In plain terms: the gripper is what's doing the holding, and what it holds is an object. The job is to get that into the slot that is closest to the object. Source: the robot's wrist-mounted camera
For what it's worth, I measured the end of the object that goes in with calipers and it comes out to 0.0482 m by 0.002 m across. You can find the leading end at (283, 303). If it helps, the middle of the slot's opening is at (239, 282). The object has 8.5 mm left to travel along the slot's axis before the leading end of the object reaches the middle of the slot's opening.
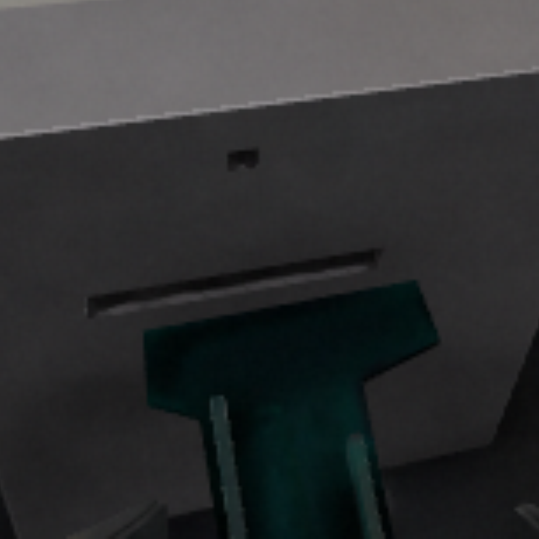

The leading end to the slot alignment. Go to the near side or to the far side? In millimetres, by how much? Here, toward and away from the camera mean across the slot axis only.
far side, 5 mm
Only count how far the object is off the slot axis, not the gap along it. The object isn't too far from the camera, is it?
No, it isn't.
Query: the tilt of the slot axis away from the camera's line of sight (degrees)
60°
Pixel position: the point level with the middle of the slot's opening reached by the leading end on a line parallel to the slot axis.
(275, 260)
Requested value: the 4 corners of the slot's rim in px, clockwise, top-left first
(84, 297), (384, 247), (380, 268), (87, 319)
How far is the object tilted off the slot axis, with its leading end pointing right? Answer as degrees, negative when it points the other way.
0
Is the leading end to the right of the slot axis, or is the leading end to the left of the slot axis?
right
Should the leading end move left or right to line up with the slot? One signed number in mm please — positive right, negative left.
-7
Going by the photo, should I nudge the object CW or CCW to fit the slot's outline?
Nudge it 3° CW.
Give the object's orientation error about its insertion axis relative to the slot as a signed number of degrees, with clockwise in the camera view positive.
-3°
